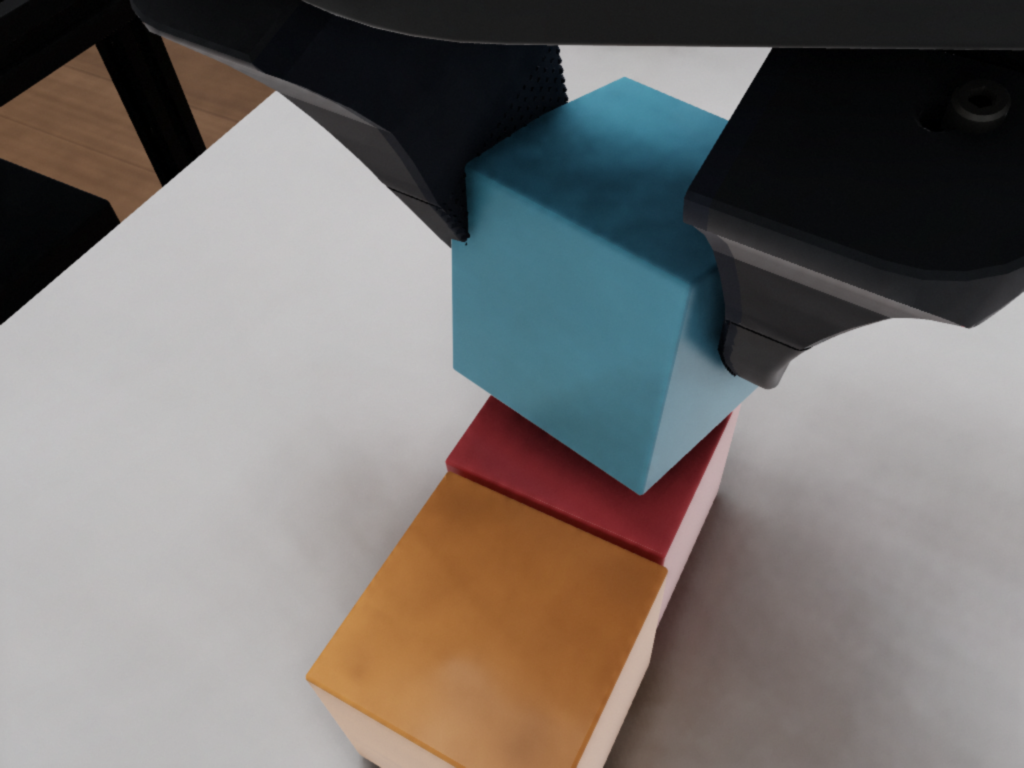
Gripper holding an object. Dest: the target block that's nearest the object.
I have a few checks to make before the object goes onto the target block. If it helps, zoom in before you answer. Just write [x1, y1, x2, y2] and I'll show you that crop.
[310, 20, 890, 600]
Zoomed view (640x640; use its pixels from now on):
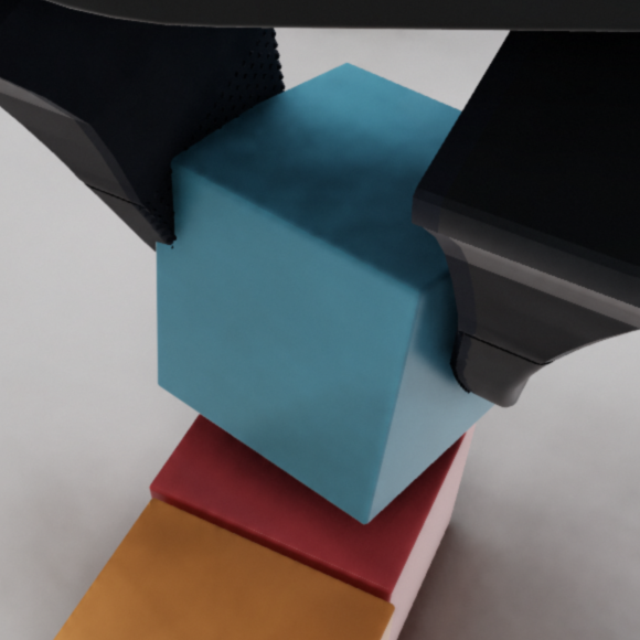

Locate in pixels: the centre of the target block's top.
[320, 437]

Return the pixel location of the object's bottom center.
[337, 386]

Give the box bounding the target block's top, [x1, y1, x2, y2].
[145, 313, 486, 595]

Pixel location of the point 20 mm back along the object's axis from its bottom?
[355, 282]

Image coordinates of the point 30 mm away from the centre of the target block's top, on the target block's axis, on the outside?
[327, 305]

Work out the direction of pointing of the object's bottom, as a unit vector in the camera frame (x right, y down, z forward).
[-0.04, 0.72, 0.69]

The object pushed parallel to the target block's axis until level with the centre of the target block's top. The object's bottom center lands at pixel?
[336, 408]

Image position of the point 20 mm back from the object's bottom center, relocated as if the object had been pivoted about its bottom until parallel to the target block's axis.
[343, 296]

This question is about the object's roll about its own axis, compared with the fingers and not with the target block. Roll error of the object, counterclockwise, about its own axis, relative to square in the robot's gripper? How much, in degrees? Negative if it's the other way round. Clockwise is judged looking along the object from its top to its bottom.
-10

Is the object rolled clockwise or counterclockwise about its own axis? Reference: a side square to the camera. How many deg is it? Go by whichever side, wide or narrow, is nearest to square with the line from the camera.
31 deg clockwise

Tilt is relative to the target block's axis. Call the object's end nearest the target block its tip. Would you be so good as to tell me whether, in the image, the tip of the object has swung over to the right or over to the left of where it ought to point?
It has swung 5° over to the left.

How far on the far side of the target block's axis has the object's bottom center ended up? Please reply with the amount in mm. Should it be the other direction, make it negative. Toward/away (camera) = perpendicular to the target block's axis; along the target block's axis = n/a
6

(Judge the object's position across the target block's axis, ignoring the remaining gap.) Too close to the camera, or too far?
Too far.

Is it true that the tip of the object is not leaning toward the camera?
No

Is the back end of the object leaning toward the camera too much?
No

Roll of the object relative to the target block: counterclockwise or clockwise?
clockwise

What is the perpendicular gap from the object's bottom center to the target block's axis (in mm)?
6
